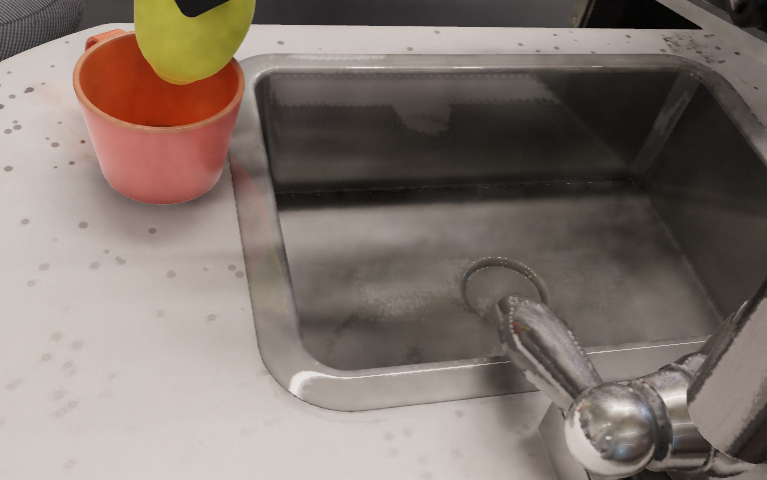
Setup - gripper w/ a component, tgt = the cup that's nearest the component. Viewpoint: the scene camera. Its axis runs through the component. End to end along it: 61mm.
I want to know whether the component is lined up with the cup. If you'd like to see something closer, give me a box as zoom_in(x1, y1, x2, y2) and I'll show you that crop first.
zoom_in(30, 0, 330, 300)
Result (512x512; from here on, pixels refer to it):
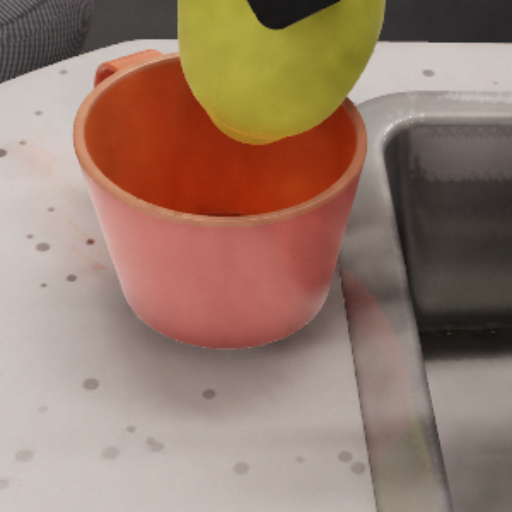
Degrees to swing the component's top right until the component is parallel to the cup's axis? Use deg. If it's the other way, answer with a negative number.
-12.1
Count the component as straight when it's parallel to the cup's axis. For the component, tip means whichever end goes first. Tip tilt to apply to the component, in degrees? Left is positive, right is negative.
-12.1°
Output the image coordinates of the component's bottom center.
(246, 128)
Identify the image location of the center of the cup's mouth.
(223, 129)
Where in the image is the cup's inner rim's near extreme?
(224, 215)
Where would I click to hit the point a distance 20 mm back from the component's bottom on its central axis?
(266, 49)
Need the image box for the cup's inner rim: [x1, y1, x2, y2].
[85, 54, 357, 215]
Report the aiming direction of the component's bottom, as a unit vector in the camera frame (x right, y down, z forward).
[-0.36, 0.65, 0.67]
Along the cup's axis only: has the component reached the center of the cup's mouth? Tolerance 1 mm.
Yes
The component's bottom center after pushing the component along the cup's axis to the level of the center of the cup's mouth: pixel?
(246, 131)
